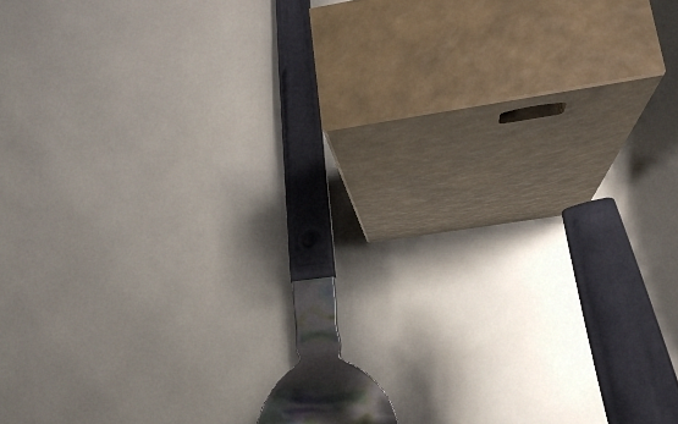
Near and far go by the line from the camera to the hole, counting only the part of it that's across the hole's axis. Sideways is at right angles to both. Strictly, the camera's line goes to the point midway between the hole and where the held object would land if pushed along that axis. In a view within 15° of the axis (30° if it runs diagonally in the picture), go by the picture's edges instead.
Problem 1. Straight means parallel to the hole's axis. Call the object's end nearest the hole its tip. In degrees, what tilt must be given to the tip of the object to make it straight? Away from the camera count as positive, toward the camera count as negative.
-10°

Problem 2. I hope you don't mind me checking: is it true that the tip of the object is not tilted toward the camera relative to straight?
Yes

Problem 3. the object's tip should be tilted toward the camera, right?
yes

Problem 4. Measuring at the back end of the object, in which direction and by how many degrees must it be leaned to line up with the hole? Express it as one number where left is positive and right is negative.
+4°

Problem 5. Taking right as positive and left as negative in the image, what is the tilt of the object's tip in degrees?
-4°

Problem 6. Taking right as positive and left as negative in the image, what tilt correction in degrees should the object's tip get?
4°

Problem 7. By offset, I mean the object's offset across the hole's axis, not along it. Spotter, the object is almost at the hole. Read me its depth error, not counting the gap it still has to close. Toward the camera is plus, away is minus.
-2.4 mm

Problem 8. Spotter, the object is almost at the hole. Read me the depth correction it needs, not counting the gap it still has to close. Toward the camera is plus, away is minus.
+2.4 mm

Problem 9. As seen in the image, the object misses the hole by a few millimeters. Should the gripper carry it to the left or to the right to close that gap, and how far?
To the left, 6.1 mm

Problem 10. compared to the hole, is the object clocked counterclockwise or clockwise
counterclockwise

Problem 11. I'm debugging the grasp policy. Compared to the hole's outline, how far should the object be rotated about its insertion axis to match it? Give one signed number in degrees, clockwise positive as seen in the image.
12°

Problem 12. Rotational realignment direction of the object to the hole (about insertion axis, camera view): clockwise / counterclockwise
clockwise
